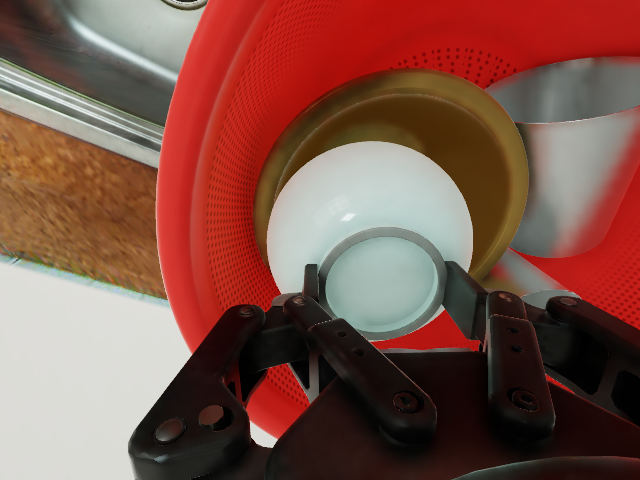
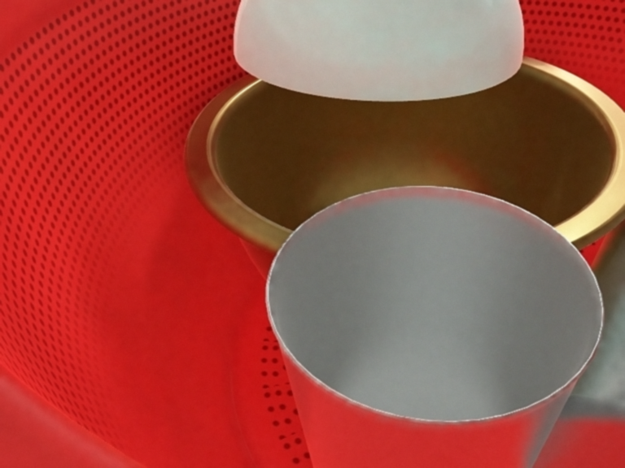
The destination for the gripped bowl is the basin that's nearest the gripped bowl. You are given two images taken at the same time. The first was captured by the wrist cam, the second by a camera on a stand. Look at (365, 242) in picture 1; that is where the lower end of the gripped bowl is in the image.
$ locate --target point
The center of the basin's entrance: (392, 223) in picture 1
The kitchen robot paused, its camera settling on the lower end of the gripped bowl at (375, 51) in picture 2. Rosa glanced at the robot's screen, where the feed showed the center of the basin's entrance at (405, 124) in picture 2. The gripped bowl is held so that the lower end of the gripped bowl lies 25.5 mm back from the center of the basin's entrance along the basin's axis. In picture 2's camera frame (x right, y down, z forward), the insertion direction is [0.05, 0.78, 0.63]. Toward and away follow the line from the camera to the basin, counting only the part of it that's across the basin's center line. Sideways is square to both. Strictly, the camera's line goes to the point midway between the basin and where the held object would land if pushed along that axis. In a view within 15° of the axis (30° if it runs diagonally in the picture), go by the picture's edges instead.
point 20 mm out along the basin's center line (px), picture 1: (400, 237)
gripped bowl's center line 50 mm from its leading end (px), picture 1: (379, 282)
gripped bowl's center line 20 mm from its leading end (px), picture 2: (378, 5)
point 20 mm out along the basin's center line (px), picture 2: (407, 83)
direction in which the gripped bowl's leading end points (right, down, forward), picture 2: [0.00, 0.84, 0.54]
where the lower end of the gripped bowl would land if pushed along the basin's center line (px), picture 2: (374, 103)
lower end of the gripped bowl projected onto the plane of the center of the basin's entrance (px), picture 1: (358, 224)
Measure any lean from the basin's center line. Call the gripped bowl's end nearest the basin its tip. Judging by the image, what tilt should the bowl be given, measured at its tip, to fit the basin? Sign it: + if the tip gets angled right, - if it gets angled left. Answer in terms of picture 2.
2°
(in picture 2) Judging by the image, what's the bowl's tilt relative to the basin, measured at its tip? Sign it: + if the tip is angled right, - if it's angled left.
-2°
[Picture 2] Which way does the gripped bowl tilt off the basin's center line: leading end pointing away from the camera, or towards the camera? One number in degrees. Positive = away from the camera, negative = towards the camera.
-7
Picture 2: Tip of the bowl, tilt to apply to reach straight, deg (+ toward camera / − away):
-7°
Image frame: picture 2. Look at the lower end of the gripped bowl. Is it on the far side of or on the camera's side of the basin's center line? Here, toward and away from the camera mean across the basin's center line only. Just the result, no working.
far side
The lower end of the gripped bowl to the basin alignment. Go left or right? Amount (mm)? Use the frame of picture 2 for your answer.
right, 14.2 mm
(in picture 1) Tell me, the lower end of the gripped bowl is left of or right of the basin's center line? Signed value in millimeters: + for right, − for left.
-21.3
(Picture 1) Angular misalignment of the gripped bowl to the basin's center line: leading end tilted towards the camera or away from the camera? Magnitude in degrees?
away, 7°
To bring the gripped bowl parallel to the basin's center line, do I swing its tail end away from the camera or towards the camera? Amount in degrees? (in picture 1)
away, 7°
